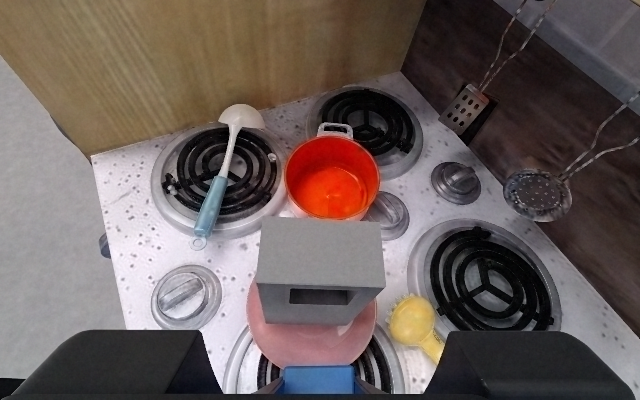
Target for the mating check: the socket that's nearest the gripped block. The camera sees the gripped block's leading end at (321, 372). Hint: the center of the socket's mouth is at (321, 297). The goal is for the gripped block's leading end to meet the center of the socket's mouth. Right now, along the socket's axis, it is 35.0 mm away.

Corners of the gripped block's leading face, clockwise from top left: (283, 365), (353, 364), (355, 379), (294, 379)
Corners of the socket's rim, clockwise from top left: (290, 288), (358, 290), (347, 305), (289, 303)
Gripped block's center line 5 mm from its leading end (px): (321, 385)
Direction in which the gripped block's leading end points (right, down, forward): [0.01, -0.77, 0.64]
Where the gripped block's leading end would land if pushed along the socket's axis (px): (322, 295)
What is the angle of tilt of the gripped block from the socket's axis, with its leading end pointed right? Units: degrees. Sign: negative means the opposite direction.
0.2
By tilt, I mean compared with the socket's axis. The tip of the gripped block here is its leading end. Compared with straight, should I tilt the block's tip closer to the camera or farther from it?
Closer to the camera.
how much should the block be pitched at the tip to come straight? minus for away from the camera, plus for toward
+9.3°
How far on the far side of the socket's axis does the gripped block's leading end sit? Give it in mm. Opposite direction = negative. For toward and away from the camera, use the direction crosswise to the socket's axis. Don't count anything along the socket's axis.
-3.6
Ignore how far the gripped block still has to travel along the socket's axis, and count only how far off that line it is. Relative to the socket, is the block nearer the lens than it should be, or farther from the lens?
Nearer
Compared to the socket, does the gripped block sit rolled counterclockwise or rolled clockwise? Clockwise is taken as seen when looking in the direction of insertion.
Counterclockwise
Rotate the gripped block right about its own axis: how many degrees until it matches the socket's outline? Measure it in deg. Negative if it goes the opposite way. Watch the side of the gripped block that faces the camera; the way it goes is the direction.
12.2
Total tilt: 9.3°
